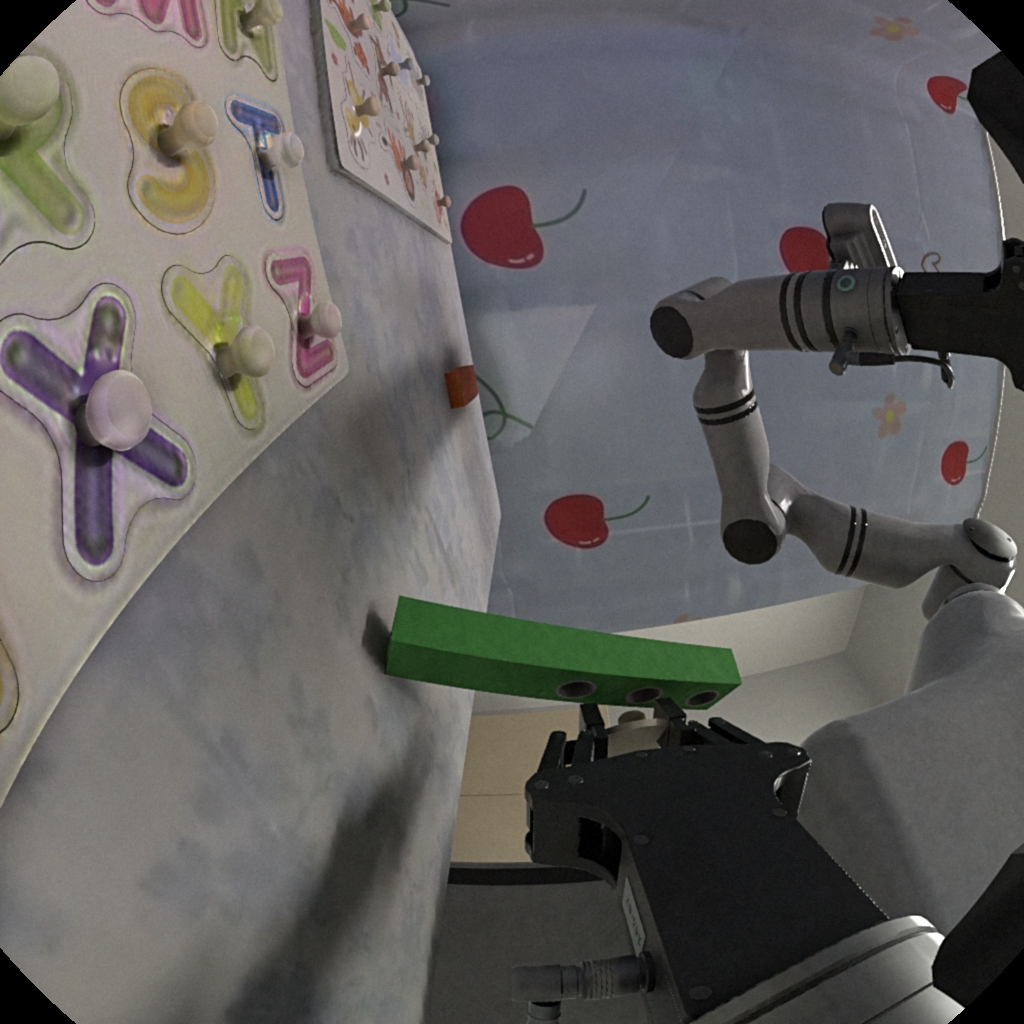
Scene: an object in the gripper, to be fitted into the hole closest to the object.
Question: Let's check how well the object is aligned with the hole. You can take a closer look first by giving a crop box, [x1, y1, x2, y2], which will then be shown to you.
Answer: [580, 660, 700, 780]
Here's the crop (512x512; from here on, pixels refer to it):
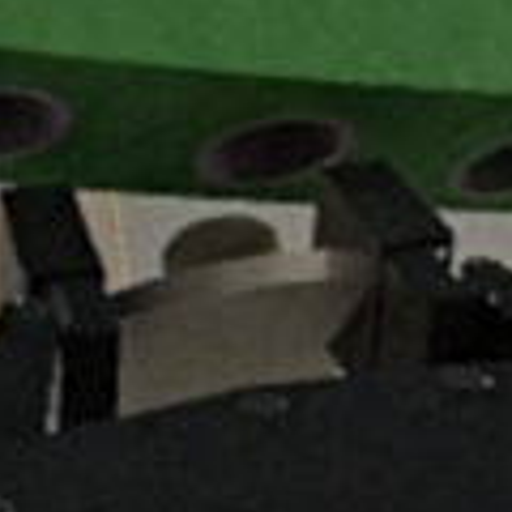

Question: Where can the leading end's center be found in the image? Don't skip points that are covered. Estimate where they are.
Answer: (216,225)

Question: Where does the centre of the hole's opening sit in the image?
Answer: (273,152)

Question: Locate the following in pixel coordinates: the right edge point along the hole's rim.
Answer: (343,137)

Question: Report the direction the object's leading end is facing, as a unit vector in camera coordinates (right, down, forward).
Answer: [-0.01, -0.67, 0.74]

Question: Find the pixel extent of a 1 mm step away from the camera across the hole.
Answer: 3.7

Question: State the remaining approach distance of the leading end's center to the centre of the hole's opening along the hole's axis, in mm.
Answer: 7 mm

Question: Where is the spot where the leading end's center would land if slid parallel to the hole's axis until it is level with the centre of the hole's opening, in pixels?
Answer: (206,162)

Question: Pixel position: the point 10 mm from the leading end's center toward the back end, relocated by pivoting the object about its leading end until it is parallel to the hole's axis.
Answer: (229,312)

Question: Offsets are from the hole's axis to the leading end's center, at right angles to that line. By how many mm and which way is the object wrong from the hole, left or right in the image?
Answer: 7 mm left

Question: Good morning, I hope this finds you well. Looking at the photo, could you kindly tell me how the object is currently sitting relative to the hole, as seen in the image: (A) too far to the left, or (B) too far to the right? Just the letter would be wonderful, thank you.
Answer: A

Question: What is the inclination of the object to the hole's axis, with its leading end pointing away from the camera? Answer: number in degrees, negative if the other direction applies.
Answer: 0

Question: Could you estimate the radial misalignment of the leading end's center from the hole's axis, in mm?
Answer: 7
